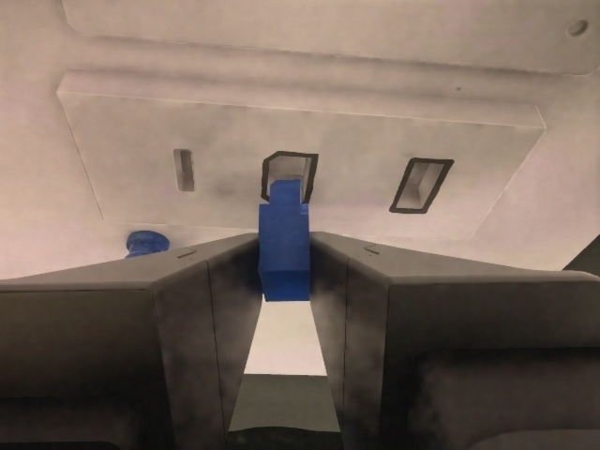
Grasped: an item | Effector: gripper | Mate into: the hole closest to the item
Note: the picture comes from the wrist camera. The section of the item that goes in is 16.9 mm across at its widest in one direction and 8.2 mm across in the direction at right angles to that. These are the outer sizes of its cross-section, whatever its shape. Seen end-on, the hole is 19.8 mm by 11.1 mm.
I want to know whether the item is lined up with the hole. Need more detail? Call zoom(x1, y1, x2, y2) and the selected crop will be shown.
zoom(190, 100, 380, 290)
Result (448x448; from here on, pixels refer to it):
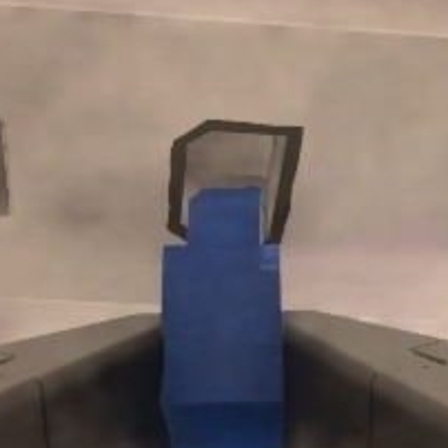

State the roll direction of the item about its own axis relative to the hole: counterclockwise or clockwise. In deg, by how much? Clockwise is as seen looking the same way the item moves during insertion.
Counterclockwise, 7.5°

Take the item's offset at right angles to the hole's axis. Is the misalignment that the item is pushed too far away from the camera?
Yes

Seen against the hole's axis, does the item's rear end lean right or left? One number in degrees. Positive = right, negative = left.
-0.1

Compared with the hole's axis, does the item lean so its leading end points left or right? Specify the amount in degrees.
Right, 0.1°

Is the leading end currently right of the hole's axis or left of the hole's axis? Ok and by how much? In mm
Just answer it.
Left, 0.3 mm

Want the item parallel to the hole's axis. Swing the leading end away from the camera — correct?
Yes

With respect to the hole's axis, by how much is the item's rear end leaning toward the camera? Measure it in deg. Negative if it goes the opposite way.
-6.9

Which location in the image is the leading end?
(227, 228)

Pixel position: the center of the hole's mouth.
(230, 191)

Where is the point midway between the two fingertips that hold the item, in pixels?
(236, 343)

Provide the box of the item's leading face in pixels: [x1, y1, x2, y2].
[189, 186, 263, 264]

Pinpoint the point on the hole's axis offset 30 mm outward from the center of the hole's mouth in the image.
(229, 417)

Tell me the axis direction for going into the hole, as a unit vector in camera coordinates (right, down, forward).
[-0.01, -0.81, 0.58]

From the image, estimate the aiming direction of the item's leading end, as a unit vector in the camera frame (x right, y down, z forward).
[0.00, -0.88, 0.48]

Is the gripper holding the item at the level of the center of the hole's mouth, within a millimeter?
No

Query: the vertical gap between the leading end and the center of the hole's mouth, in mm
4.1 mm

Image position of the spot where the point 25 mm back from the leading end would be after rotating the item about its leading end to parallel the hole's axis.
(226, 417)

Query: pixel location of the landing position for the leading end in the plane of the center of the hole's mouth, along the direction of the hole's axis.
(227, 200)

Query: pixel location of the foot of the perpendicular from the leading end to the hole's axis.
(230, 218)
